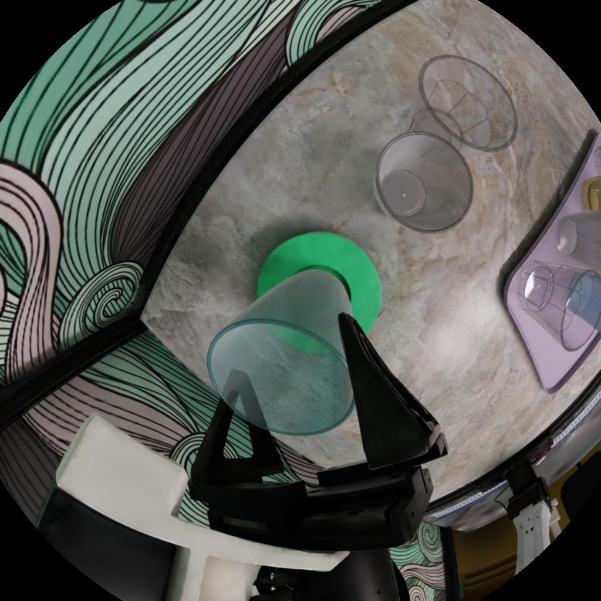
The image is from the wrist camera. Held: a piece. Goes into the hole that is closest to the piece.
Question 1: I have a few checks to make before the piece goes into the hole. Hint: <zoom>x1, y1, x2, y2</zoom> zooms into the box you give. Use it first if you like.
<zoom>150, 190, 390, 430</zoom>
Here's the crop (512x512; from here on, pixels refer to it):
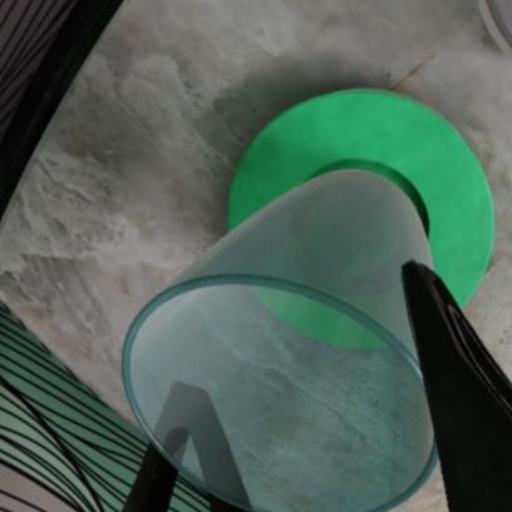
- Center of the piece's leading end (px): [354, 232]
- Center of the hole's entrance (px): [357, 229]
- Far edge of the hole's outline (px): [333, 290]
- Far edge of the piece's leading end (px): [334, 285]
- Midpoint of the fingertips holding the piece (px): [288, 340]
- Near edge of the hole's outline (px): [382, 163]
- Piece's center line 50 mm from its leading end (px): [330, 291]
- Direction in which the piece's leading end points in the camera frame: [0.22, -0.40, 0.89]
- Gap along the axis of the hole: 3.3 mm
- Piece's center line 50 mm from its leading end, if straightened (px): [336, 278]
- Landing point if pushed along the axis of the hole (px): [355, 229]
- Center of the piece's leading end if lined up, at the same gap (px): [356, 232]

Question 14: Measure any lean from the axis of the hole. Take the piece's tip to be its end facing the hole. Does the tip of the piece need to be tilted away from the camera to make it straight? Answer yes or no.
yes

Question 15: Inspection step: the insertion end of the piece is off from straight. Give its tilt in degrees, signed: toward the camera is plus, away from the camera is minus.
6°

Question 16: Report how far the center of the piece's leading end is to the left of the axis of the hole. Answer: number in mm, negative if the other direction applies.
0.5

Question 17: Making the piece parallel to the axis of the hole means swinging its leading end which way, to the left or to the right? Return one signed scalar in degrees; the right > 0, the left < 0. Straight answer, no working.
-1

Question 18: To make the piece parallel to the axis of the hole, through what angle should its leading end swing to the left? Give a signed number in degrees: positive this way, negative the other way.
1
